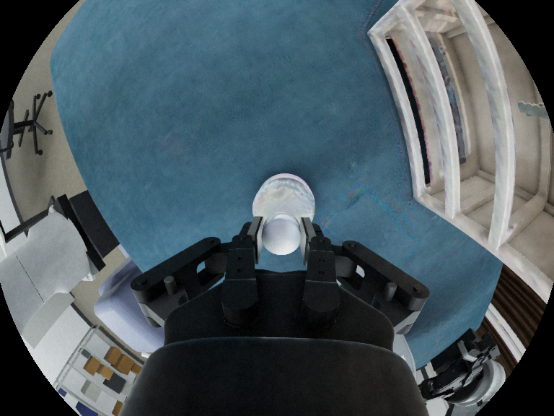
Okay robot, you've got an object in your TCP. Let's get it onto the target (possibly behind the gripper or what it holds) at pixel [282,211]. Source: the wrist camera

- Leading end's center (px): (281, 228)
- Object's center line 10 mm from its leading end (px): (281, 233)
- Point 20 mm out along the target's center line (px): (282, 221)
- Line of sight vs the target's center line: 22.6°
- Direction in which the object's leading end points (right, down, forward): [0.04, -0.28, 0.96]
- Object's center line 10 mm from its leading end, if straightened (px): (281, 234)
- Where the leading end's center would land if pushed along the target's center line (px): (282, 216)

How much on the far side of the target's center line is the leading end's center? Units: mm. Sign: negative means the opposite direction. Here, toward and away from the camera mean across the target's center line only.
4.2

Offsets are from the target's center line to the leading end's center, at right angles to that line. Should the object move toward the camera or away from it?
toward

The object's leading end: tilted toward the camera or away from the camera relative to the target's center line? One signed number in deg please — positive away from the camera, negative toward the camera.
4.9
